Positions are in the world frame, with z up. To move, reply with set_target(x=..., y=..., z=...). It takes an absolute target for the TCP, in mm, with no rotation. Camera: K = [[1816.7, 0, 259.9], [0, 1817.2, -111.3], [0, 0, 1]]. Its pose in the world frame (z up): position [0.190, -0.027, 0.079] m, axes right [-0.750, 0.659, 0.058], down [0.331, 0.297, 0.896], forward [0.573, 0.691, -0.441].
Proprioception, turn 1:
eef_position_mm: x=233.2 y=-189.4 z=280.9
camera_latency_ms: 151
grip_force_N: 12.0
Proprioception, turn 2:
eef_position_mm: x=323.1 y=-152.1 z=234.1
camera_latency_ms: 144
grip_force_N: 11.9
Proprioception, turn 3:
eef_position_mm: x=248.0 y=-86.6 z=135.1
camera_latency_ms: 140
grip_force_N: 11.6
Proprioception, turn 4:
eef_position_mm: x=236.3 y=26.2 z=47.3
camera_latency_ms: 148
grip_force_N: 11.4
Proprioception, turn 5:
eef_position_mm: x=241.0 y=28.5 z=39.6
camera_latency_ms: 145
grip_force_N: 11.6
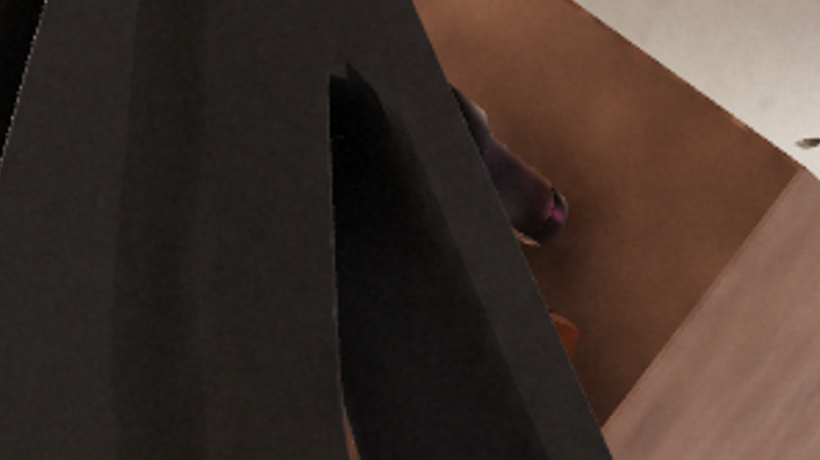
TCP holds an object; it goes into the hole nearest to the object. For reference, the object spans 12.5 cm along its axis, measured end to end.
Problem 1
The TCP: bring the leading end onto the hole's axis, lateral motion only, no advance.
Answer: set_target(x=243.9, y=27.9, z=46.9)
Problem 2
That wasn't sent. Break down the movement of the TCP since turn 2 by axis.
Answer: x=-82.1 y=180.6 z=-194.5
